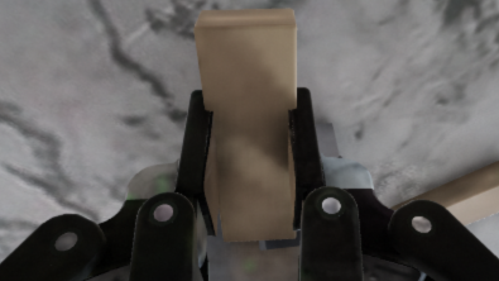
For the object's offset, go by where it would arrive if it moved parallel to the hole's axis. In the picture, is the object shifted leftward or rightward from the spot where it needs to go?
It's shifted leftward.

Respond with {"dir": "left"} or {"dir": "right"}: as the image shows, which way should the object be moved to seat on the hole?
{"dir": "right"}

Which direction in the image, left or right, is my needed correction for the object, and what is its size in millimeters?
Right, 12.1 mm

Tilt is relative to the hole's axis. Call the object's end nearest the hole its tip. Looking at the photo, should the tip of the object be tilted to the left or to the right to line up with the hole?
To the right.

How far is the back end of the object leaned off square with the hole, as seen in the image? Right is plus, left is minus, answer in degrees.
6.0°

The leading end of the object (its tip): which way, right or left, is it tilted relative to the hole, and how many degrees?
Left, 6.0°

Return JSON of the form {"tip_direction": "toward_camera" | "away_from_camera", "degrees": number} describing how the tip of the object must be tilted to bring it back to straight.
{"tip_direction": "away_from_camera", "degrees": 8.4}

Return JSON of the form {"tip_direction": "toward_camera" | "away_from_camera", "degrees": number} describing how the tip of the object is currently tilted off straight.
{"tip_direction": "toward_camera", "degrees": 8.4}

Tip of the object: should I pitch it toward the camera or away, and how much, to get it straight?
Away, 8.4°
